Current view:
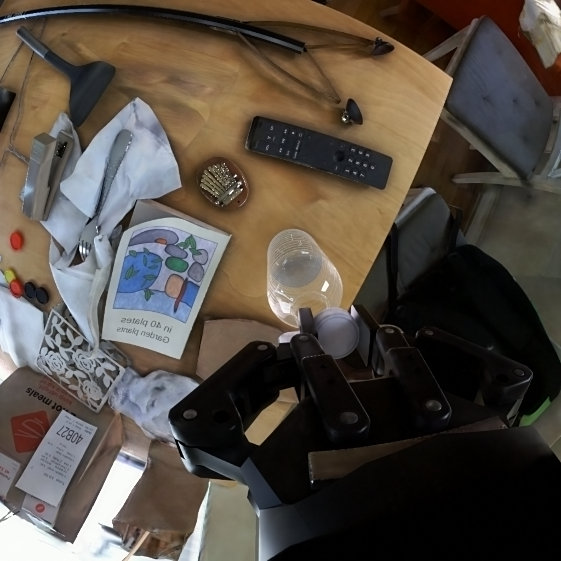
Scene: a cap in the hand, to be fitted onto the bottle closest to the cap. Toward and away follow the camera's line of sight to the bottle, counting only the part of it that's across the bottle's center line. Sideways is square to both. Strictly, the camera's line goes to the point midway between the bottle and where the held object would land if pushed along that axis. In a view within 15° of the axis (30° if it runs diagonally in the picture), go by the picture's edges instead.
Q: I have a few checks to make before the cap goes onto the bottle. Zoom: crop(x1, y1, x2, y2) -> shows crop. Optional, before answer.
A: crop(260, 260, 380, 380)
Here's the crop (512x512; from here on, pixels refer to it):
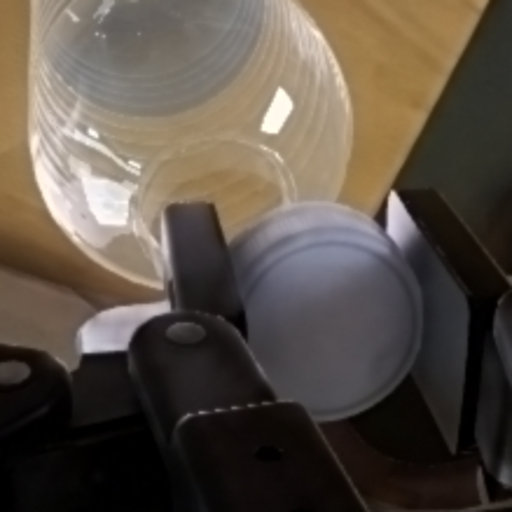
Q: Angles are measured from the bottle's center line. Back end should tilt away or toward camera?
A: away
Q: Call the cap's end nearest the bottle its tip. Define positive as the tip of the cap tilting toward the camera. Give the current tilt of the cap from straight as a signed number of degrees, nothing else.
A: -10
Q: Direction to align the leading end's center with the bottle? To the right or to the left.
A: left
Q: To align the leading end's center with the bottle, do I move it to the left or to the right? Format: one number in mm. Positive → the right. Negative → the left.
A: -8.4
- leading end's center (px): [308, 300]
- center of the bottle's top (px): [216, 213]
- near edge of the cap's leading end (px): [274, 208]
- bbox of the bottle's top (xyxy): [132, 134, 298, 287]
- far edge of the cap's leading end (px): [339, 388]
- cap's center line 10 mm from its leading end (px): [322, 325]
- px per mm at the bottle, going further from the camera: 5.5
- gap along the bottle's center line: 35.6 mm
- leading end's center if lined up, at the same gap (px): [250, 319]
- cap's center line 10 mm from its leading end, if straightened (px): [323, 337]
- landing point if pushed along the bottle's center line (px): [265, 197]
